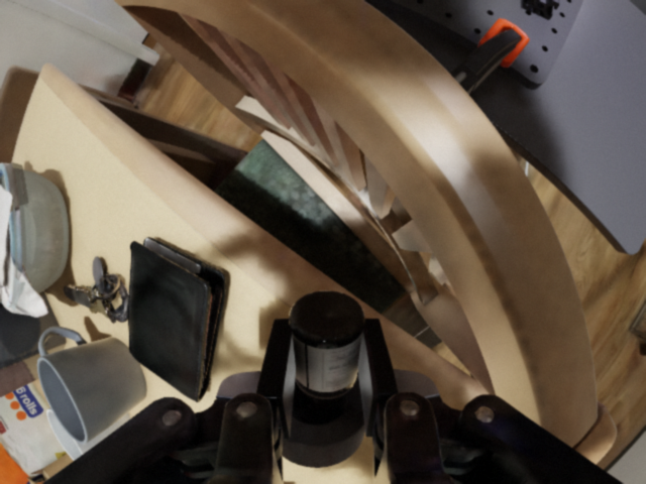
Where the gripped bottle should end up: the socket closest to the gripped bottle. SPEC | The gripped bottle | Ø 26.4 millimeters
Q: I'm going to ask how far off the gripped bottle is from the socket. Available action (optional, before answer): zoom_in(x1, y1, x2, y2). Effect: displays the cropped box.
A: zoom_in(240, 250, 420, 430)
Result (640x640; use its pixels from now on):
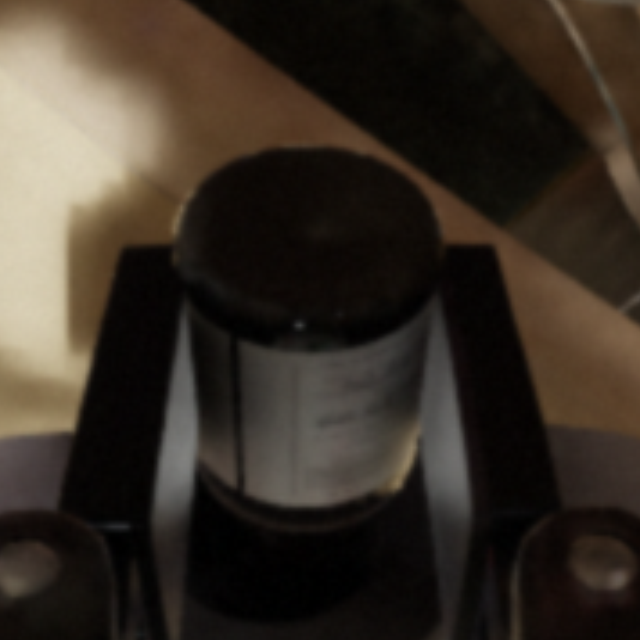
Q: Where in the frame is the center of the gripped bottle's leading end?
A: (301, 486)
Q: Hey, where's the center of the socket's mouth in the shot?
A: (270, 530)
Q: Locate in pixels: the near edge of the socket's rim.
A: (268, 623)
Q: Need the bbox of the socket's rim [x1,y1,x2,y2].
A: [158, 447, 382, 622]
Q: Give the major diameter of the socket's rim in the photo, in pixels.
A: 224 px
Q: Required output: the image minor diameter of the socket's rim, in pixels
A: 175 px
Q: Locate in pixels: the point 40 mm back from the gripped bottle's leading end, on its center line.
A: (307, 265)
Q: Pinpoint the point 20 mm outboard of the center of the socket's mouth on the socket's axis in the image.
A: (269, 430)
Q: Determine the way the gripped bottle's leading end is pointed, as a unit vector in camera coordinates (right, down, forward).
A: [-0.01, 0.87, 0.49]
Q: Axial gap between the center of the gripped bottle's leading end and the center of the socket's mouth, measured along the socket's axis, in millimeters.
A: 3.8 mm
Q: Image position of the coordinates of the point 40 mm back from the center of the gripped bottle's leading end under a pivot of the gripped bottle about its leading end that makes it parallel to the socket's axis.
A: (308, 246)
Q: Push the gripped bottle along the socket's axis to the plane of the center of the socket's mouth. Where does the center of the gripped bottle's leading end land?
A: (301, 504)
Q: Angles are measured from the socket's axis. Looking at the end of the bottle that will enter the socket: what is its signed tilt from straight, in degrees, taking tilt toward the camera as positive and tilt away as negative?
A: -4.0°
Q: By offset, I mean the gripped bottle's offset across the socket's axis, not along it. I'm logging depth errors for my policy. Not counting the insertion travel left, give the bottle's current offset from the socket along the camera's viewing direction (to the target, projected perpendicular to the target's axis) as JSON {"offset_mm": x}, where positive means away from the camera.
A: {"offset_mm": 4.2}
